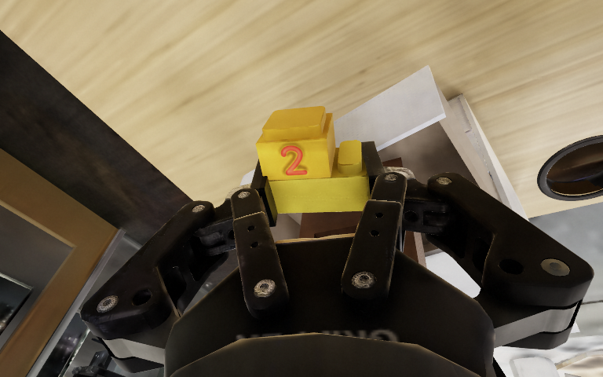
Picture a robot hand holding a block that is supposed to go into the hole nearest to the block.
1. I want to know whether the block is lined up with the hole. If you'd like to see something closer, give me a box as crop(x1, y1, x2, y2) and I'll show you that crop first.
crop(210, 110, 450, 350)
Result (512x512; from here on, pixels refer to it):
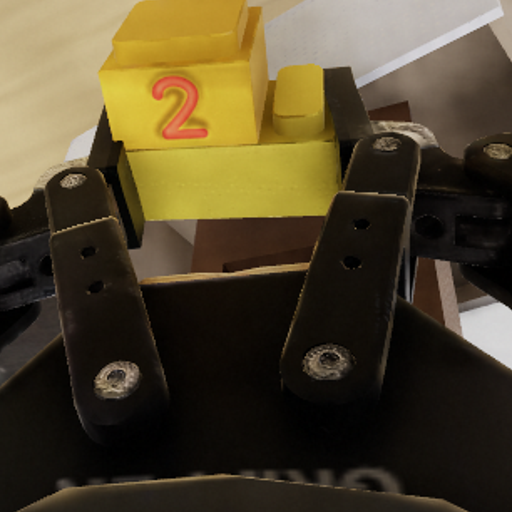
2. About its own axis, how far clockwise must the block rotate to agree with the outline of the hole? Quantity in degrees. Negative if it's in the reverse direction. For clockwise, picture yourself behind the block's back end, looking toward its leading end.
1
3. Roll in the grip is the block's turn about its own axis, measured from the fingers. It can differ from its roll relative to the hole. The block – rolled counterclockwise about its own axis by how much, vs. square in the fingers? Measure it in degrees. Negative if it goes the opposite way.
-7
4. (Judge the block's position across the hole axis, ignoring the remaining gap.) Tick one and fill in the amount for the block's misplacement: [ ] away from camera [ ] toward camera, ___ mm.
Away from camera, 4.8 mm
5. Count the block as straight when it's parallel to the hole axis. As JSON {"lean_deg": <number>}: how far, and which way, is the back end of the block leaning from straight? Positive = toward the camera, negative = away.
{"lean_deg": -6}
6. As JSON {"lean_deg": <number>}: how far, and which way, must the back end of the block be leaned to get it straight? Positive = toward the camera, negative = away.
{"lean_deg": 6}
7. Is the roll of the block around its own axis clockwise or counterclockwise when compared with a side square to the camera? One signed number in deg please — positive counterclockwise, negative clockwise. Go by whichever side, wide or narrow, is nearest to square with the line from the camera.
-10
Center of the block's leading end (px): (239, 180)
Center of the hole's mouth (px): (300, 296)
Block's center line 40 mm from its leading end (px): (219, 25)
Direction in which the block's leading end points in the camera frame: [0.14, 0.85, 0.51]
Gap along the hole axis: 43.5 mm
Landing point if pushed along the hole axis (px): (297, 282)
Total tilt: 19 degrees
